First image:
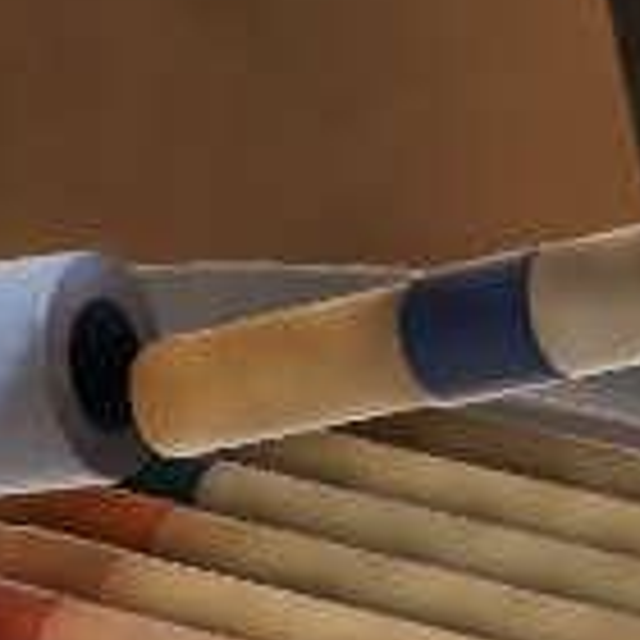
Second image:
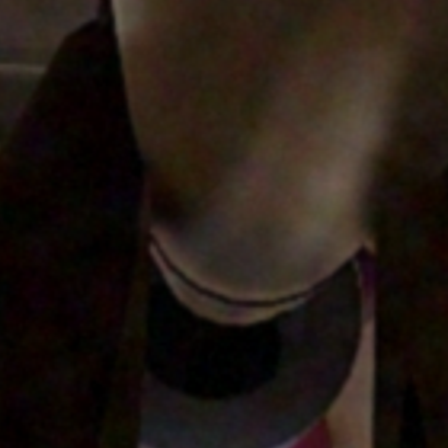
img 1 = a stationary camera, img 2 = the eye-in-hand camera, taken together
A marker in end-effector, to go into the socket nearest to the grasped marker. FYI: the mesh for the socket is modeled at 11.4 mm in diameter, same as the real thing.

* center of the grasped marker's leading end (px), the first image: [158, 401]
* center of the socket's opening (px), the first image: [106, 365]
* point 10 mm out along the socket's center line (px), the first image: [209, 352]
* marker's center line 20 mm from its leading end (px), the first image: [364, 355]
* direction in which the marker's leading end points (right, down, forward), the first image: [-0.85, 0.17, 0.50]
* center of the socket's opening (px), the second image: [215, 308]
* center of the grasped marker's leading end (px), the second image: [236, 246]
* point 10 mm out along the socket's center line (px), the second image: [222, 286]
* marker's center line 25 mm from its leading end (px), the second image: [248, 211]
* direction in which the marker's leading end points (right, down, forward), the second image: [-0.07, 0.23, 0.97]
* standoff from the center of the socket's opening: 4.4 mm
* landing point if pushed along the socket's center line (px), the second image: [233, 256]
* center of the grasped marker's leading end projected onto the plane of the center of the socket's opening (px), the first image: [113, 406]
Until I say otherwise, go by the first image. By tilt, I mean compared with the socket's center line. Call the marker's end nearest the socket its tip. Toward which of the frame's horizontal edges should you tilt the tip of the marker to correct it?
Toward the top edge
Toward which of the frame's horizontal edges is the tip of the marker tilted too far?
Toward the bottom edge
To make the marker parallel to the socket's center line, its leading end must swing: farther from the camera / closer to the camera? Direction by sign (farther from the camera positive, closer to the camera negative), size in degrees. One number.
-0.4
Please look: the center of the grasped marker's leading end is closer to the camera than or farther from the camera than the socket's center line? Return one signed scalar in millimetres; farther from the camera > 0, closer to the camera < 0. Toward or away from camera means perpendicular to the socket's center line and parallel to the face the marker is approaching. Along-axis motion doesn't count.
0.3
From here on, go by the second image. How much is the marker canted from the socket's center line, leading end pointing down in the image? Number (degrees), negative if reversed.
-4.7
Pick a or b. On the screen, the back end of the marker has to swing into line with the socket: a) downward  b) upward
b
